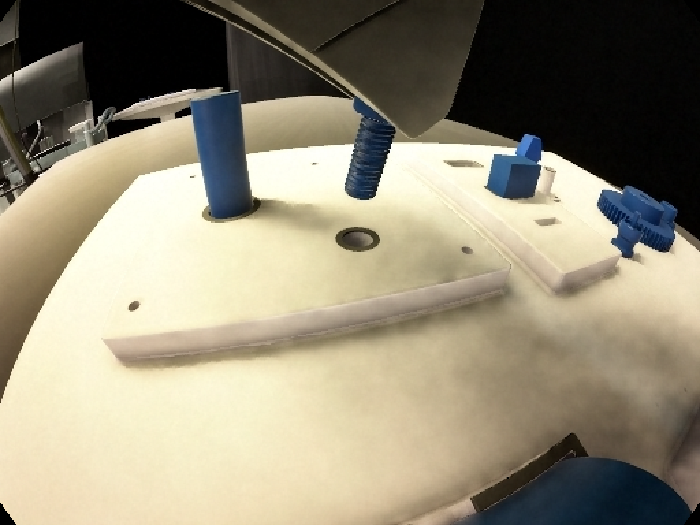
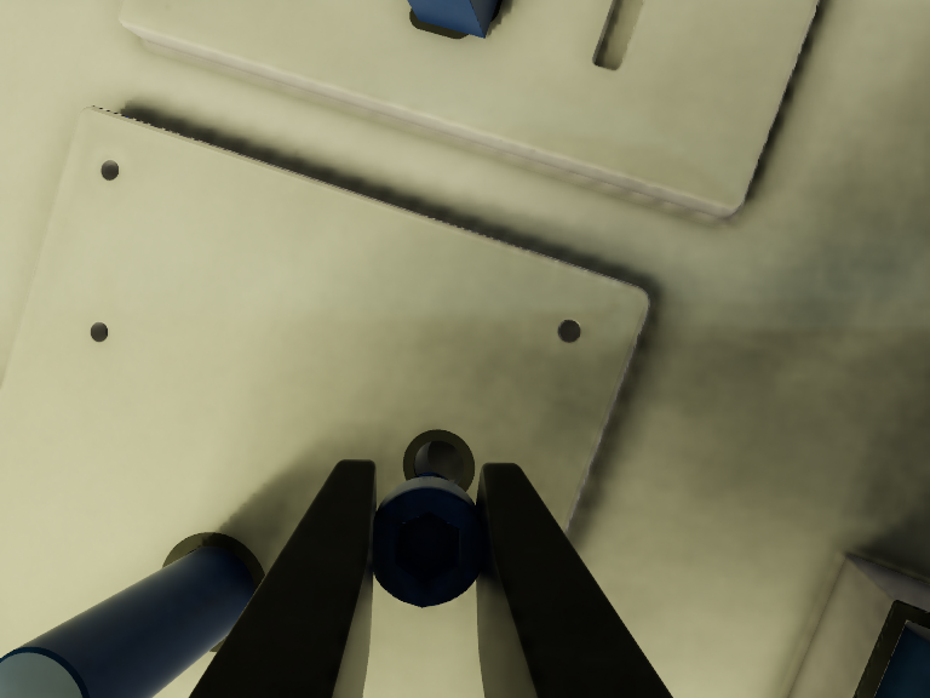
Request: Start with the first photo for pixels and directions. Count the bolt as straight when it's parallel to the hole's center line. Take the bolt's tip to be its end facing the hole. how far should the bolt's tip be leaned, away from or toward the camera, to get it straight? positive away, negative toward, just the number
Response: -8°

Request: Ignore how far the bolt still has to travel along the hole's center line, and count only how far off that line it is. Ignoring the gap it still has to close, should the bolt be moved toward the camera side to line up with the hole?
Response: No

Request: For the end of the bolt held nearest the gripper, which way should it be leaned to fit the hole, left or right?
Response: left

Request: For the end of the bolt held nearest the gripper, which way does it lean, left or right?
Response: right
